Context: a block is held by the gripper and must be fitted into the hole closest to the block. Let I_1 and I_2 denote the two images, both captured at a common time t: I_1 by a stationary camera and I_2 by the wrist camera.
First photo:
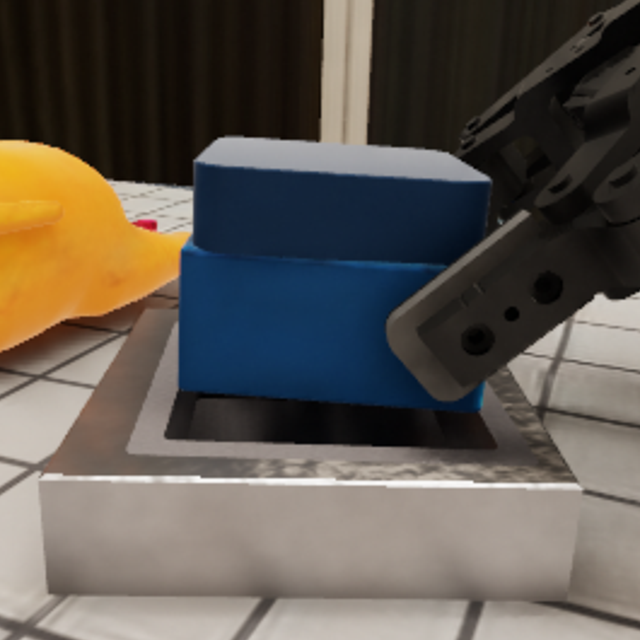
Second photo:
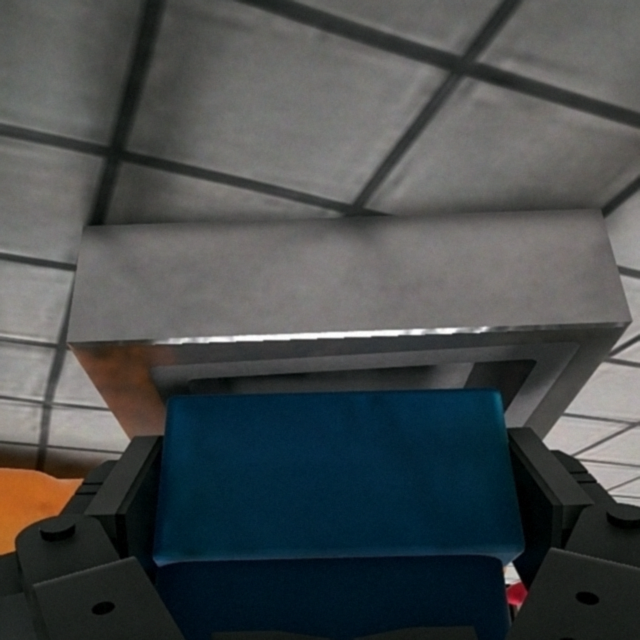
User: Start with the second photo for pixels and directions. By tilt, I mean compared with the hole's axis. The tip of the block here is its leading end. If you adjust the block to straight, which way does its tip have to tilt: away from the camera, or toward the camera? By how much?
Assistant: Toward the camera, 2 degrees
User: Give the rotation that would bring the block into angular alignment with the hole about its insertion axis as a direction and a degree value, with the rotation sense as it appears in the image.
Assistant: anticlockwise 2 deg
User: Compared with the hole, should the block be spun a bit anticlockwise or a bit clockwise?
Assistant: anticlockwise
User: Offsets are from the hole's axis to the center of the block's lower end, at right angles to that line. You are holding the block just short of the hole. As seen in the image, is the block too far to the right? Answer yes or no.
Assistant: No
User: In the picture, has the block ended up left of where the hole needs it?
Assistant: Yes
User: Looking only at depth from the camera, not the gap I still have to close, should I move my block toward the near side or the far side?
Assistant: Toward the far side.
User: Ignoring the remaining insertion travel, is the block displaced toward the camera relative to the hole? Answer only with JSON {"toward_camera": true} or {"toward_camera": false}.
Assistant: {"toward_camera": true}
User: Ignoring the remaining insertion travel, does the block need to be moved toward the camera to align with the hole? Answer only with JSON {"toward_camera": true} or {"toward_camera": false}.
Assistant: {"toward_camera": false}
